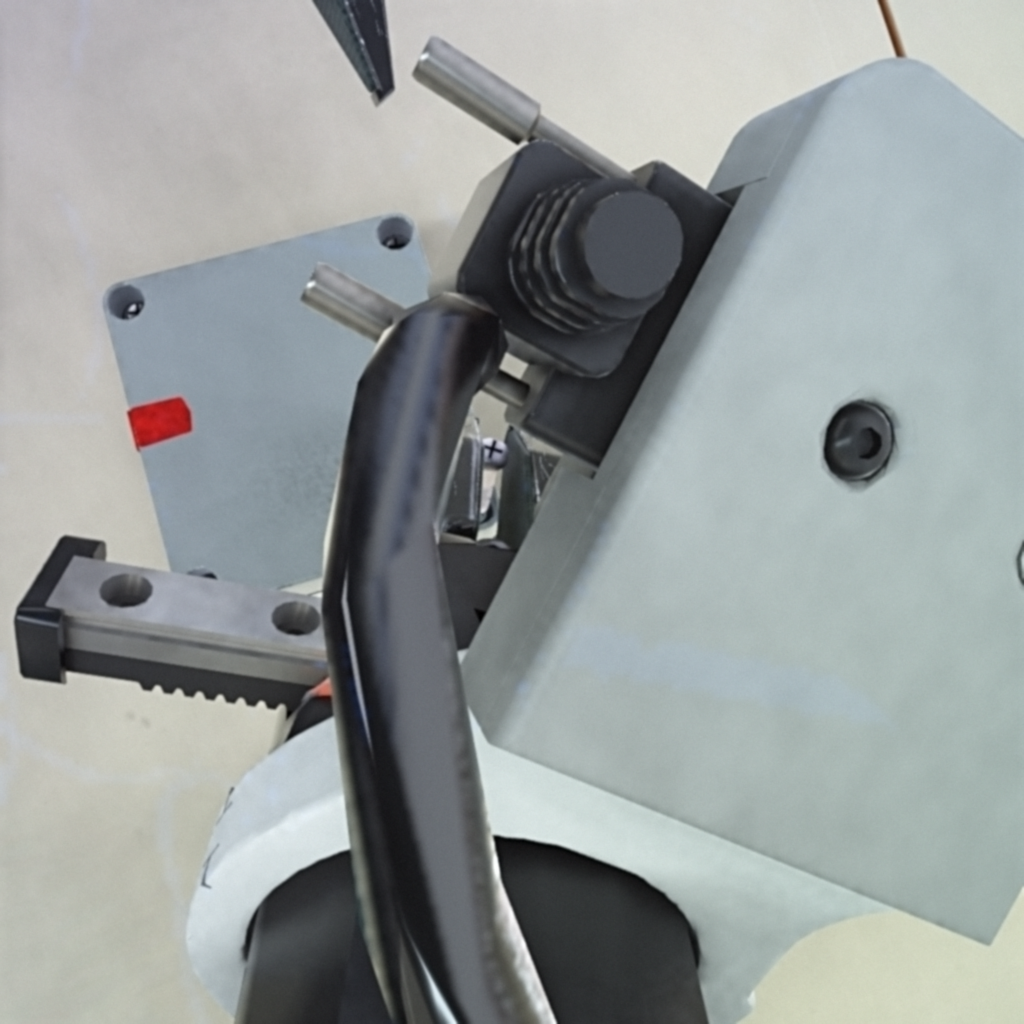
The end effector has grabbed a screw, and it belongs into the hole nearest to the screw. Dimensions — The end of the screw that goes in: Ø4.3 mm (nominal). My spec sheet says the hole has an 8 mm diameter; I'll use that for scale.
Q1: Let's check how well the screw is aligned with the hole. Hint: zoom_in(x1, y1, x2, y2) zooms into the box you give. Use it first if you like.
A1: zoom_in(410, 440, 530, 560)
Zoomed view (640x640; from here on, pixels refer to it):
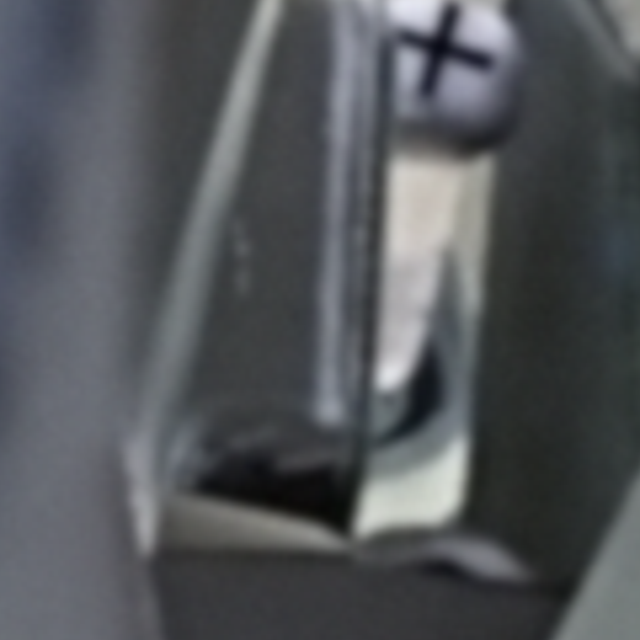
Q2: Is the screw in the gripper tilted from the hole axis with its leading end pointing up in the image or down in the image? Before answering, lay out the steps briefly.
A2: Leading end at (364, 355)
20 mm back along its center line: (426, 103)
If it were straight, that would be at (378, 273)
The difference has a component of 177.2 px up in the image
At about 25.95 px/mm, that's 177.2 / 25.95 = 6.8 mm
Its back end leans asin(6.8 / 20) = 20° that way, so its leading end points down in the image
So: Down
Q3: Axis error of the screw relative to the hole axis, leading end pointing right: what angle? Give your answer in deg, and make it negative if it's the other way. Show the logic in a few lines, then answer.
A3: Leading end at (364, 355)
20 mm back along its center line: (426, 103)
If it were straight, that would be at (378, 273)
The difference has a component of 47.7 px right
At about 26.39 px/mm, that's 47.7 / 26.39 = 1.8 mm
Its back end leans asin(1.8 / 20) = 5° that way, so its leading end points left
So: -5
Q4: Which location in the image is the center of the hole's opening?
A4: (360, 355)
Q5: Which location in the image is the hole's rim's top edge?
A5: (360, 258)
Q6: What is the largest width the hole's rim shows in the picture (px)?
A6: 195
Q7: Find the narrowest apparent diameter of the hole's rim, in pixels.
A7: 190
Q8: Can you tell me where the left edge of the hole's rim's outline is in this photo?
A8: (262, 354)
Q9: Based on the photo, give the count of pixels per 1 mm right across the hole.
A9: 23.7
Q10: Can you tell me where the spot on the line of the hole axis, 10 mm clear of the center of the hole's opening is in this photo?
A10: (366, 316)
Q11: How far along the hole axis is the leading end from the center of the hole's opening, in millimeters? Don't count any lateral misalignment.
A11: Unclear from nearly end-on: about 0 to 16 mm. A look from the side would settle it.
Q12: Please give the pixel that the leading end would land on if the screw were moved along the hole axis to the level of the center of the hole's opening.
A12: (362, 365)
